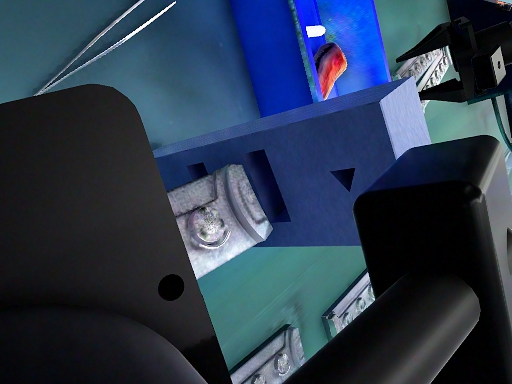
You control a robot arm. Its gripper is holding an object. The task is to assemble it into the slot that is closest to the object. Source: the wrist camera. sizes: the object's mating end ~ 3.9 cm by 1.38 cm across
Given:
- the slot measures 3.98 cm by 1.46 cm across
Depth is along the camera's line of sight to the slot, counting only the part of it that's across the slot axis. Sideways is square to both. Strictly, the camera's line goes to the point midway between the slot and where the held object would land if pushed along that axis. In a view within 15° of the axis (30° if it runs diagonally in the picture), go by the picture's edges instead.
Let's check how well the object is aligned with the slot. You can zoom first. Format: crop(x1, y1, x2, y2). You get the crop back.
crop(140, 110, 300, 270)
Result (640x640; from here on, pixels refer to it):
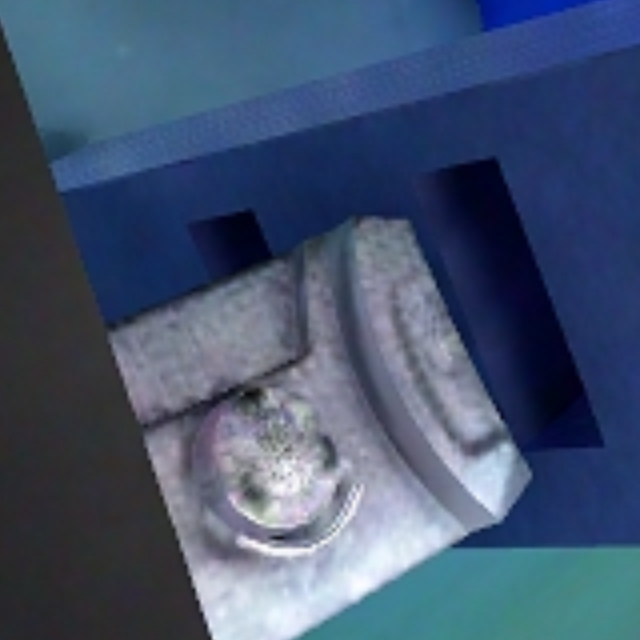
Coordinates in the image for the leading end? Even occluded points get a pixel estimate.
(438, 362)
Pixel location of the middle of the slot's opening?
(508, 311)
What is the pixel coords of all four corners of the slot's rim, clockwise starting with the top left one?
(409, 175), (496, 156), (606, 446), (518, 451)
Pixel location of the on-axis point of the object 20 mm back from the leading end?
(313, 425)
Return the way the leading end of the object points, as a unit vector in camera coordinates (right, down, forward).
[0.70, -0.34, 0.63]
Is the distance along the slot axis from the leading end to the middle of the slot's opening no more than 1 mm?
No
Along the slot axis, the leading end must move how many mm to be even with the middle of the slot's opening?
14.7 mm
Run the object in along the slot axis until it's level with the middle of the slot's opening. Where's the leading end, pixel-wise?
(506, 310)
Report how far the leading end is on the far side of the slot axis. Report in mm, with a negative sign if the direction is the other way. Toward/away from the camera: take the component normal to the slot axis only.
0.2
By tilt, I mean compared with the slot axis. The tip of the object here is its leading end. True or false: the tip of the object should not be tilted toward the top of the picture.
False
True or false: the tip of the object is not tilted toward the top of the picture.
True
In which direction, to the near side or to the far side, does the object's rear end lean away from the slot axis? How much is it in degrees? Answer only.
5 degrees to the far side
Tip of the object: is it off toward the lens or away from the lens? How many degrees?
Toward the lens, 5°
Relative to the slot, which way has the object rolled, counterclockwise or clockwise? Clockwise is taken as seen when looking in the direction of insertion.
Counterclockwise
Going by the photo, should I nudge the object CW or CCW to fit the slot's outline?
Nudge it 14° CW.
